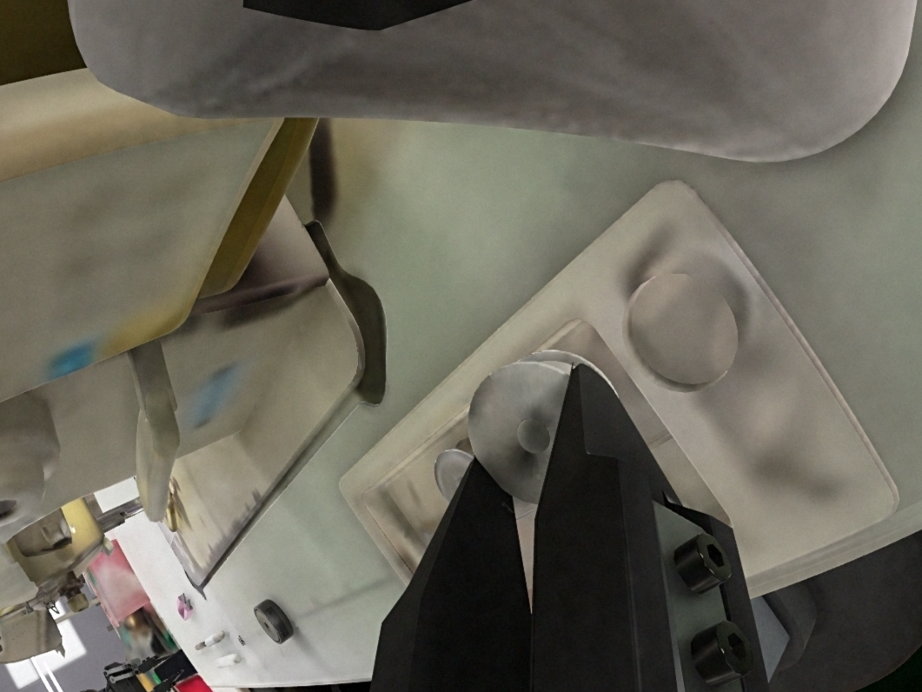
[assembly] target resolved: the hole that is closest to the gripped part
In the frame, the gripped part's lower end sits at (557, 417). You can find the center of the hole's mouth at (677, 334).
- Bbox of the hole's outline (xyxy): [622, 273, 737, 392]

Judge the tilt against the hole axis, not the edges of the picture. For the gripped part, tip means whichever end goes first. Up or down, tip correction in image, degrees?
Up 7°
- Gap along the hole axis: 34.5 mm
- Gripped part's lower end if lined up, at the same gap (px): (612, 389)
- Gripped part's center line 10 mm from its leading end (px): (534, 435)
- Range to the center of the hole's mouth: 12.7 cm

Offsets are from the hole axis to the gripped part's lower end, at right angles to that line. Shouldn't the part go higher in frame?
Yes

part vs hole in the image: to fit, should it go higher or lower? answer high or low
high

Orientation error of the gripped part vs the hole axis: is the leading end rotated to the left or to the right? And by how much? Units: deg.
Left, 7°

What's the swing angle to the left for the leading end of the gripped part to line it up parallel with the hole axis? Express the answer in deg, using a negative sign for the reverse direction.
-7
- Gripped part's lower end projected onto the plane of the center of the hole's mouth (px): (632, 360)
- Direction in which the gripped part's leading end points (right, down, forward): [0.41, -0.18, 0.89]
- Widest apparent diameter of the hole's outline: 124 px
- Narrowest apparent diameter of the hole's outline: 112 px
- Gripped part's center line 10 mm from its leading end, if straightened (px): (527, 440)
